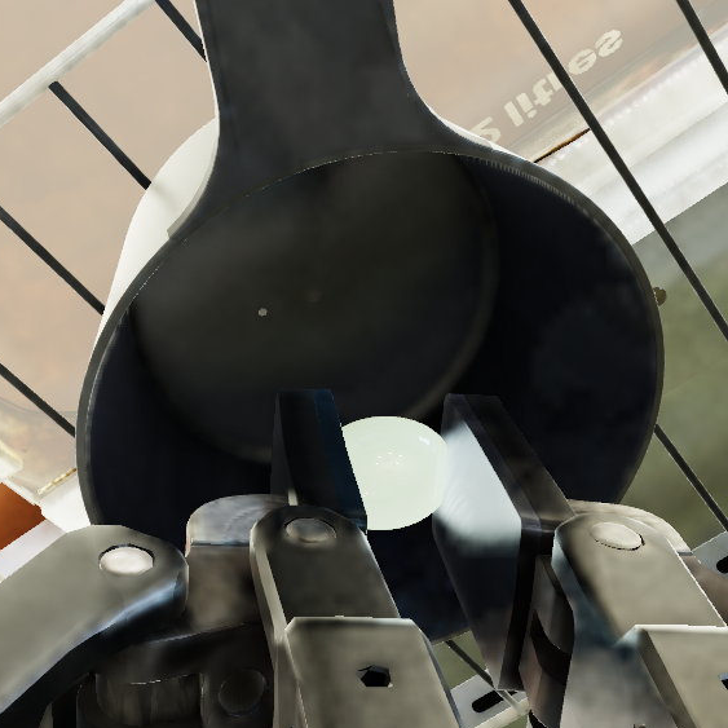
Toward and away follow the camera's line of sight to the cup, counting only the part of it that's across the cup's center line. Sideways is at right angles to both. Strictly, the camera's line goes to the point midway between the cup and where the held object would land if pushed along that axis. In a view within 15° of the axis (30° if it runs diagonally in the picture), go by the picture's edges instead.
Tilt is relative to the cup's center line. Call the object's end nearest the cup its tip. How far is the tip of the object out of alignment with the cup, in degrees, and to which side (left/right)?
11 degrees, right
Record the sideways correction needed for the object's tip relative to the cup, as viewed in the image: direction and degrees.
Left, 11°
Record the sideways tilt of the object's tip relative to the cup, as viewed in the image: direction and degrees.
Right, 11°
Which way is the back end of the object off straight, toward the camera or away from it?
Away from the camera, by 4°.
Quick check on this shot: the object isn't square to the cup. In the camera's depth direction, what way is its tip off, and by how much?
Toward the camera, 4°
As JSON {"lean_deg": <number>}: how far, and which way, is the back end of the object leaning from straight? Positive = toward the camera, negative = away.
{"lean_deg": -4}
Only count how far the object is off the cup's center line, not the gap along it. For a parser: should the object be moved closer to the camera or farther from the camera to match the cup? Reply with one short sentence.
It should be moved farther from the camera.
